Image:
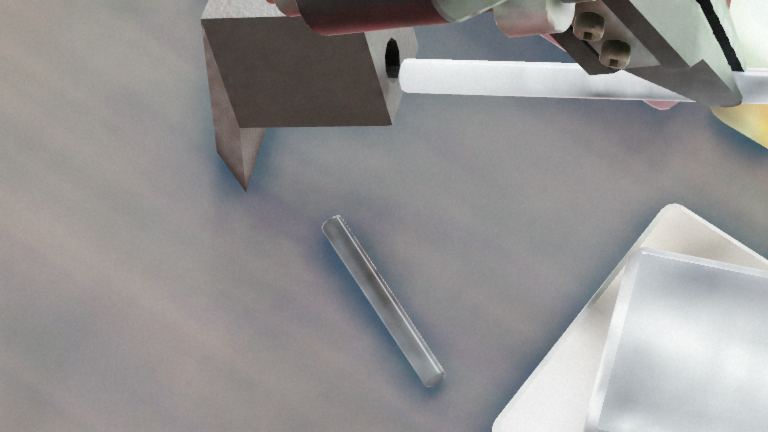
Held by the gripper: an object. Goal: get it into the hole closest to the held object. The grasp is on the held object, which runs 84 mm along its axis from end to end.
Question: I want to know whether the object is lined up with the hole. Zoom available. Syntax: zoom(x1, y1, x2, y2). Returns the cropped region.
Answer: zoom(310, 0, 580, 270)
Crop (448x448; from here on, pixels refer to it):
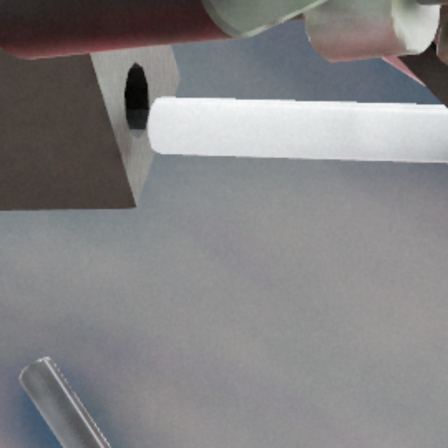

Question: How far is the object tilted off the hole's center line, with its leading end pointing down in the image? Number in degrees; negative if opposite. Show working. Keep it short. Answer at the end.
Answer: Leading end at x=154, y=125
30 mm back along its center line: x=404, y=132
If it were straight, that would be at x=402, y=120
The difference has a component of 12.7 px down in the image
At about 8.75 px/mm, that's 12.7 / 8.75 = 1.5 mm
Its rear end leans asin(1.5 / 30) = 3° that way, so its leading end points up in the image
Answer: -3

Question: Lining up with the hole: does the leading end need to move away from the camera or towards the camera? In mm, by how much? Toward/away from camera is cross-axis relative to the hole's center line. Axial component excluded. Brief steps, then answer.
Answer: Leading end at x=154, y=125, hole at x=136, y=100
Gap along the axis ≈ 3.7 mm
Pushed straight in, it lands at x=124, y=126
Its miss has a component of 13.4 px towards the camera
Scale that way ≈ 2.76 px/mm
Offset = 13.4 / 2.76 = 4.9 mm
Answer: Away, 4.9 mm
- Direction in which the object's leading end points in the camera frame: [-0.95, -0.04, 0.30]
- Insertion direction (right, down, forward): [-0.95, 0.00, 0.33]
